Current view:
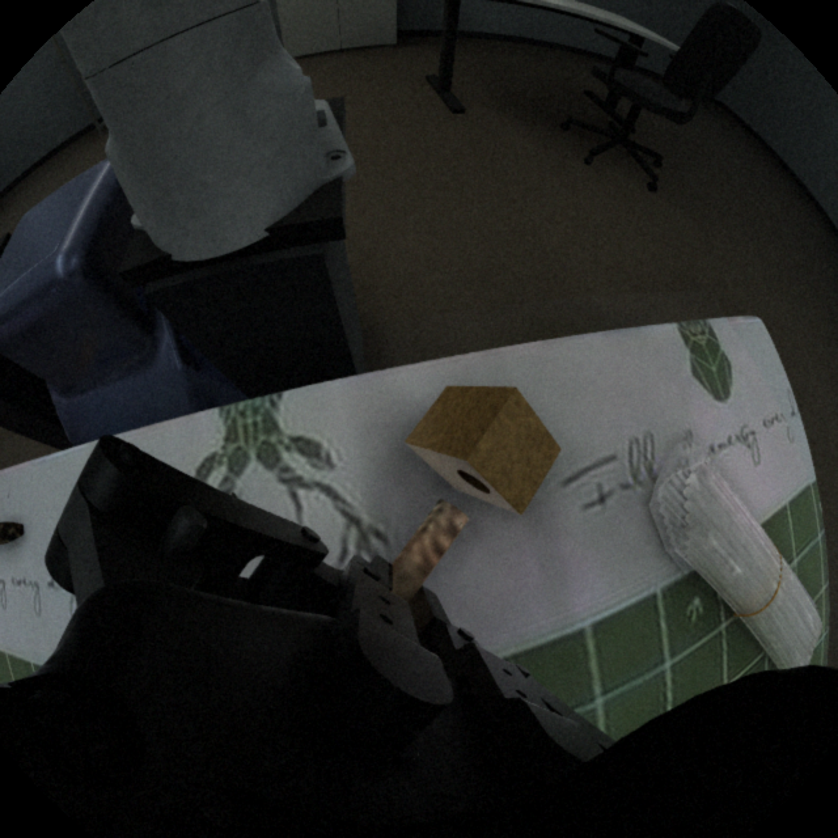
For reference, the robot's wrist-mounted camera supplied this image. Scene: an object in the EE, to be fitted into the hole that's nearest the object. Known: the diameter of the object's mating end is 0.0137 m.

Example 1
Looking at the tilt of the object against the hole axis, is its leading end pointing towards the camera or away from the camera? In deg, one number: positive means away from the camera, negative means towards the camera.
0

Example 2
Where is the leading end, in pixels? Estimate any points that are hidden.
(454, 508)

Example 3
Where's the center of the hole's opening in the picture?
(473, 481)

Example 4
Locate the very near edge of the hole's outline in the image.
(476, 478)

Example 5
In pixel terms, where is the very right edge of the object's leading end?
(469, 518)

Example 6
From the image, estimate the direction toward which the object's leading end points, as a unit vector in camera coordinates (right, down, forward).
[0.59, -0.77, 0.27]

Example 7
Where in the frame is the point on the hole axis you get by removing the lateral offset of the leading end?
(455, 508)
